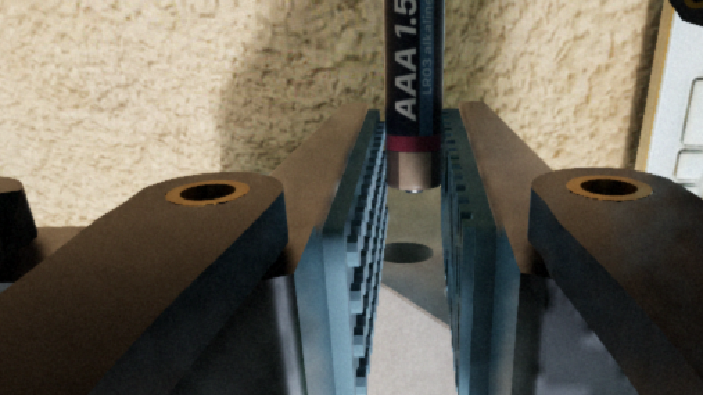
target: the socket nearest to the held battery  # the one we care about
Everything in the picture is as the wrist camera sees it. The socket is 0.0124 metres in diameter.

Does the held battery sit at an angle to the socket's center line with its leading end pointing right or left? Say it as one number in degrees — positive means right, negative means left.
1
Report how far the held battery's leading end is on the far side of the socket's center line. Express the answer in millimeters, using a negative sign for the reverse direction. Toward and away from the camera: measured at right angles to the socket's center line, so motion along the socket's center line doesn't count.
-7.4
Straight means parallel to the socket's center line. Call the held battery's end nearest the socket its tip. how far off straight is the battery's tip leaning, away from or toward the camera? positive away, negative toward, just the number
-4°
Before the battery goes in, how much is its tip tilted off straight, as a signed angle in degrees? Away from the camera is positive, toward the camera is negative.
-4°
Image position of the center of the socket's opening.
(403, 252)
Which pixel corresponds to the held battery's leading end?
(413, 192)
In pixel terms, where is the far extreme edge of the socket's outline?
(404, 242)
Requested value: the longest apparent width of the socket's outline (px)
60
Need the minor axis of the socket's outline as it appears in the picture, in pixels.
21
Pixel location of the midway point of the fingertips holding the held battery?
(413, 173)
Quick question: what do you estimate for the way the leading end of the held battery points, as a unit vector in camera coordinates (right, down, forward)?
[0.00, 0.93, 0.36]
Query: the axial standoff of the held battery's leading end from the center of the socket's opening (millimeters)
14.8
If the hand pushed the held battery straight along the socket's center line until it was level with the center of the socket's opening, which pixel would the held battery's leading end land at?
(412, 265)
